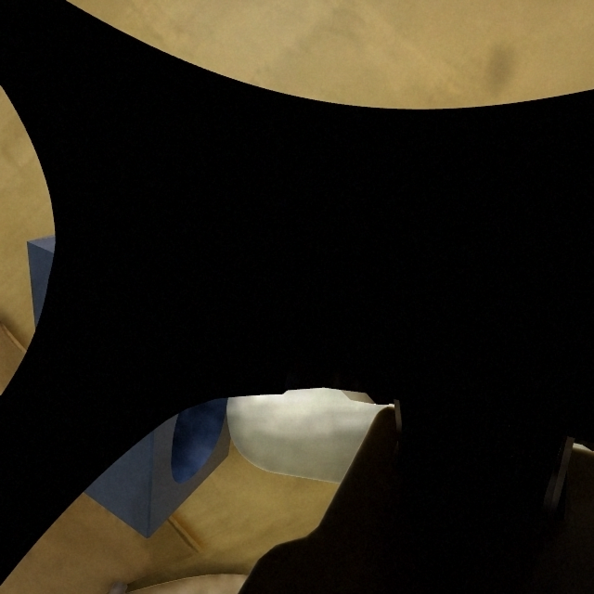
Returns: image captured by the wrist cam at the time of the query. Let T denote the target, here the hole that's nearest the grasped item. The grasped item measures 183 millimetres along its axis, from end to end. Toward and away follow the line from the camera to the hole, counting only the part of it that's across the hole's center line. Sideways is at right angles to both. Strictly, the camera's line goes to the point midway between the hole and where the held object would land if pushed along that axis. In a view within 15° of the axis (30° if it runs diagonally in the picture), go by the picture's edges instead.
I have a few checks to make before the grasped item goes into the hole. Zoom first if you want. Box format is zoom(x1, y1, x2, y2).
zoom(90, 300, 380, 590)
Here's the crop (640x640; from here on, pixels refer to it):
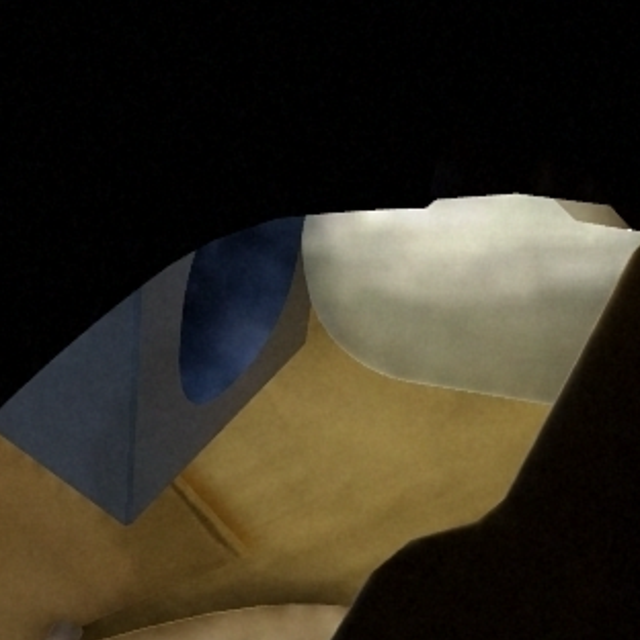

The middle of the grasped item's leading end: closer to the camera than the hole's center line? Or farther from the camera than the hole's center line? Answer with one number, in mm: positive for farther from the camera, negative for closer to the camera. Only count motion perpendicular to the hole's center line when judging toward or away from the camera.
1.8

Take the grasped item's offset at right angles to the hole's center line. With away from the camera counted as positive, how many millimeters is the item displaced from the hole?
1.8 mm

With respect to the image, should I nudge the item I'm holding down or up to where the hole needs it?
down

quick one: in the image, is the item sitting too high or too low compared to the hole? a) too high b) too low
a

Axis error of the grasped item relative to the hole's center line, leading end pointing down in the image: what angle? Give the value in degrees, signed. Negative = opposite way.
18.4
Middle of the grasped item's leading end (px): (309, 247)
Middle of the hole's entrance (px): (246, 276)
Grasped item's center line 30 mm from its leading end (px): (555, 276)
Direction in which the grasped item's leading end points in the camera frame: [-0.96, -0.03, 0.27]
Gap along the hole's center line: 4.6 mm
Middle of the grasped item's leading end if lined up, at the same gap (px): (277, 293)
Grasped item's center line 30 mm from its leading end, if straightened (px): (533, 365)
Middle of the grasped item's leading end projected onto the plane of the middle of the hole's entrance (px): (279, 232)
